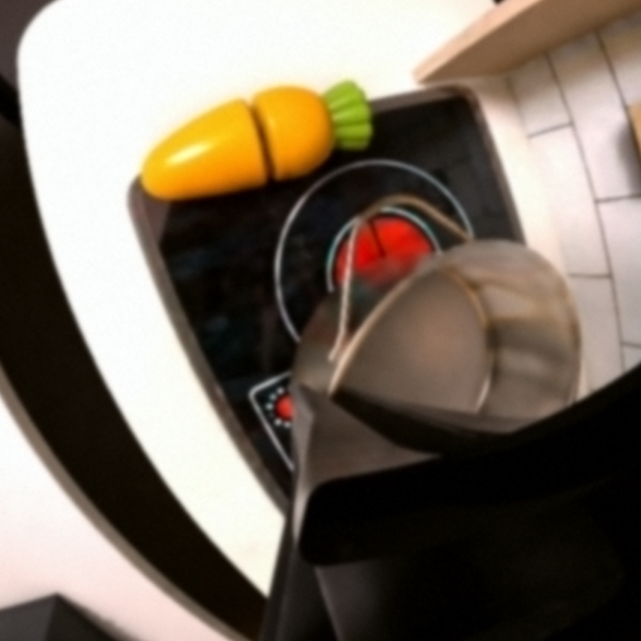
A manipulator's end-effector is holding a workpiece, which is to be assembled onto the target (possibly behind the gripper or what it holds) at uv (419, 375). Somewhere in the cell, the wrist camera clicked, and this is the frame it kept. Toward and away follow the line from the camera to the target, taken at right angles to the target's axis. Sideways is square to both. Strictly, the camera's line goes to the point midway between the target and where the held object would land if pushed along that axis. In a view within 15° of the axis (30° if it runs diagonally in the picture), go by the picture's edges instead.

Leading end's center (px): (405, 374)
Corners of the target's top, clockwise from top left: (136, 191), (467, 94), (563, 451), (366, 598)
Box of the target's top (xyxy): [136, 94, 563, 598]
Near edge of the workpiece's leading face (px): (308, 321)
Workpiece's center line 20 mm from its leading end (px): (431, 388)
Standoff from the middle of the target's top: 18.2 mm
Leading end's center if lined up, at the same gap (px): (438, 384)
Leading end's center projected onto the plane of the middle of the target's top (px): (387, 364)
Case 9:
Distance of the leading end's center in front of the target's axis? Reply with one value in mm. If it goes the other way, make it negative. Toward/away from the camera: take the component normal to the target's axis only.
19.7
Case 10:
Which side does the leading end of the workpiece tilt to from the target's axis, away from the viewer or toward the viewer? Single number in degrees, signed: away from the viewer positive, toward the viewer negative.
-5
